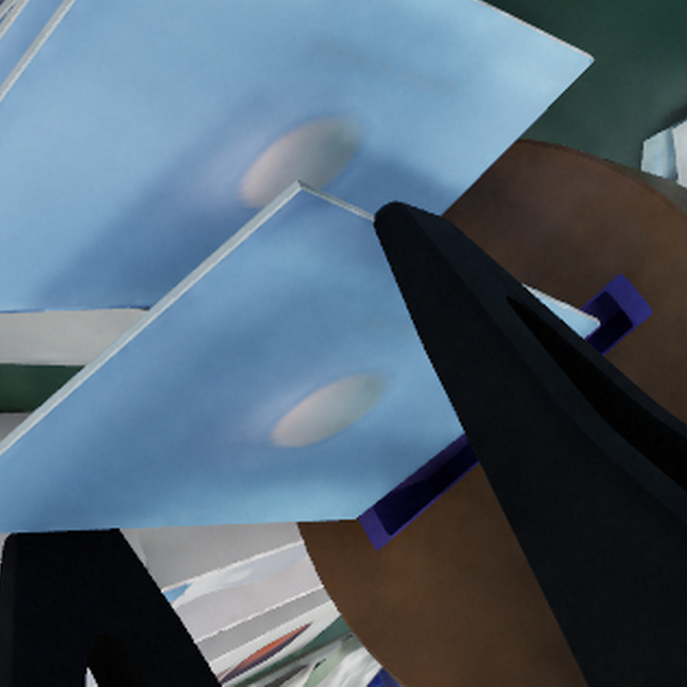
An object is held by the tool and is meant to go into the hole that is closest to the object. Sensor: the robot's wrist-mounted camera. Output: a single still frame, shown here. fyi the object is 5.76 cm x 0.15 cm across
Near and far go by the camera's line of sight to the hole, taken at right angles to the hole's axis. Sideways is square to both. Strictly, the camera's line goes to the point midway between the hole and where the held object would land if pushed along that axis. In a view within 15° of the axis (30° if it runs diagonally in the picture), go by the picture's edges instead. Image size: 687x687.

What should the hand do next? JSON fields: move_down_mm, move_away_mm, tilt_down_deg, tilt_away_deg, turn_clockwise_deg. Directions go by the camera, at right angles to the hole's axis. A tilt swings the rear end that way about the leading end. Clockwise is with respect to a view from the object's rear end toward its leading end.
{"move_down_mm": 0.4, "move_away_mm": -0.6, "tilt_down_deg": 9, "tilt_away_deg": 5, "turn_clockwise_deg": -1}
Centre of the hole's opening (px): (493, 418)
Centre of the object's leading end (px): (472, 421)
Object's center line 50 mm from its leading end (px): (304, 397)
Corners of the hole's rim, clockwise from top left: (368, 500), (606, 289), (634, 324), (389, 537)
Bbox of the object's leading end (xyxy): [352, 322, 600, 514]
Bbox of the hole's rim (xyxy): [368, 289, 634, 537]
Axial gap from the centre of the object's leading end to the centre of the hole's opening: 6.7 mm
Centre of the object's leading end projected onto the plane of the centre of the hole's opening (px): (490, 416)
